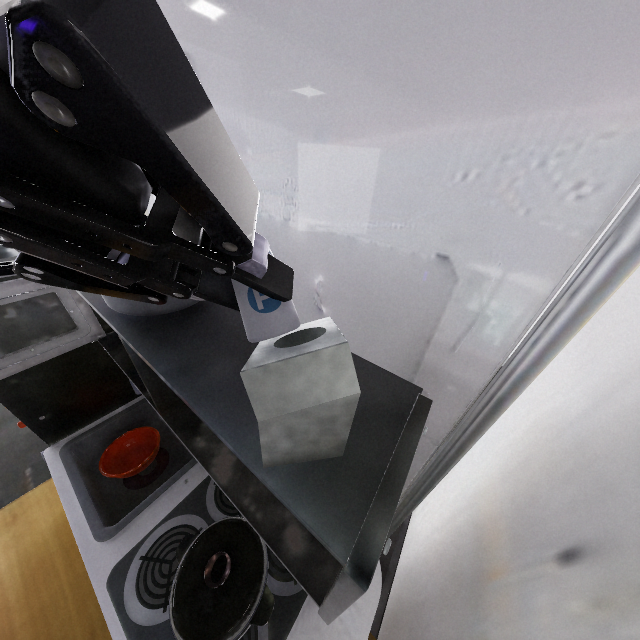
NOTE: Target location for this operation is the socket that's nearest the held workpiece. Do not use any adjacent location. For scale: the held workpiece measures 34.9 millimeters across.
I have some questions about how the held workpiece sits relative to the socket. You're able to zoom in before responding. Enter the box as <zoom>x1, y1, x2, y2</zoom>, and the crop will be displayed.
<zoom>210, 240, 370, 400</zoom>
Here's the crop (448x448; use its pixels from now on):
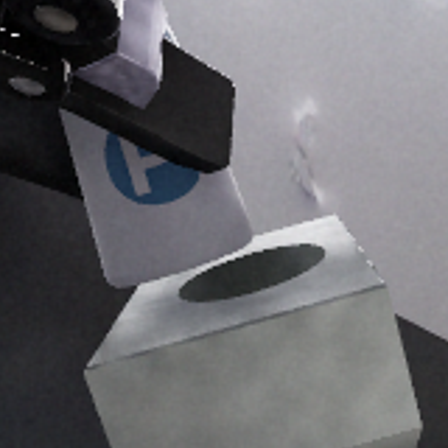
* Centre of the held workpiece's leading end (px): (185, 264)
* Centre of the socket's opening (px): (252, 270)
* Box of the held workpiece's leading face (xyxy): [112, 241, 255, 290]
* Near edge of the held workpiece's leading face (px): (183, 273)
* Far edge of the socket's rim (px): (244, 254)
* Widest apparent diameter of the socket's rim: 154 px
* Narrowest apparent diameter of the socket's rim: 39 px
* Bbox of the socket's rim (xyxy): [177, 243, 325, 302]
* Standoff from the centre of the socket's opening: 5.5 mm
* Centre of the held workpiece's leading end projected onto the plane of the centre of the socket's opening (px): (192, 287)
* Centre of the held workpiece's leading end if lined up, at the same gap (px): (245, 248)
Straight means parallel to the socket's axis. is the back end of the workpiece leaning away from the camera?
yes
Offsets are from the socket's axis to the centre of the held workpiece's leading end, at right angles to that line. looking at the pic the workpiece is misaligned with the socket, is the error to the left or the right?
to the left
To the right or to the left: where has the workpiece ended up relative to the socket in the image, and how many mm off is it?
To the left, 14.3 mm
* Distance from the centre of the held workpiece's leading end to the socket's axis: 14.4 mm
